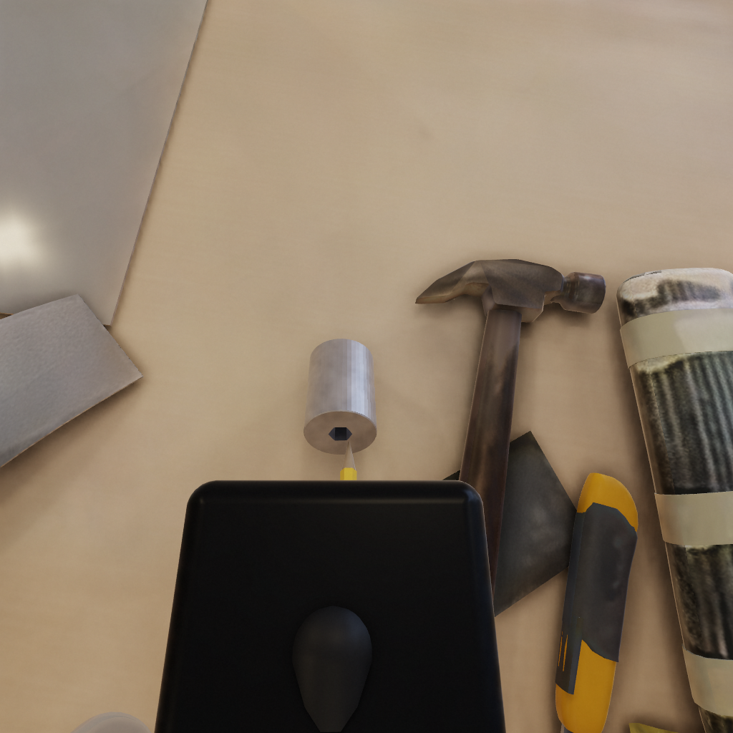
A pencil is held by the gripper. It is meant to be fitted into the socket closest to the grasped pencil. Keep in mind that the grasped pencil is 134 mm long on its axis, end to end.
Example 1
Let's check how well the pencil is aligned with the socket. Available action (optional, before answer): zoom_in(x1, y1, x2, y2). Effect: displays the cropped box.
zoom_in(310, 390, 410, 490)
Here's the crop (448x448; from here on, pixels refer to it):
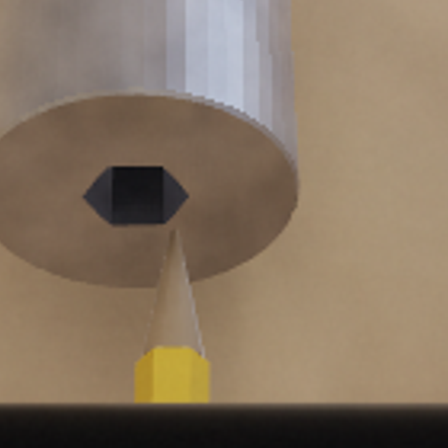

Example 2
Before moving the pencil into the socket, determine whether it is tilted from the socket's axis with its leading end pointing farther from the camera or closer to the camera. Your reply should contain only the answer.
closer

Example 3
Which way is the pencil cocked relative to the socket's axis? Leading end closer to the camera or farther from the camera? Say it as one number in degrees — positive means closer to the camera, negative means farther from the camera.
5.0

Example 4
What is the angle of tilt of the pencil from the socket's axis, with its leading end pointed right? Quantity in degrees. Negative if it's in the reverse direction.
0.6

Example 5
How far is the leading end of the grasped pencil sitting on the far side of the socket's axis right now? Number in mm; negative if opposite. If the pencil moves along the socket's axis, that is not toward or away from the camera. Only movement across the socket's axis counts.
-4.0

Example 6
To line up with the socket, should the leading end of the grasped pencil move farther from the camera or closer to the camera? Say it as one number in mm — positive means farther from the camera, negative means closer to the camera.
4.0

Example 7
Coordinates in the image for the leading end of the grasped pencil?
(174, 230)

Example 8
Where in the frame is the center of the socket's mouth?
(136, 196)

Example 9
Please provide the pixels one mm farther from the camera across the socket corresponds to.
5.3

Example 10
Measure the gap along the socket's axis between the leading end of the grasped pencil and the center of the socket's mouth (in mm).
7.6 mm

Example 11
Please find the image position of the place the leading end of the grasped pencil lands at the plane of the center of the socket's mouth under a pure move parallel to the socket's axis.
(174, 175)
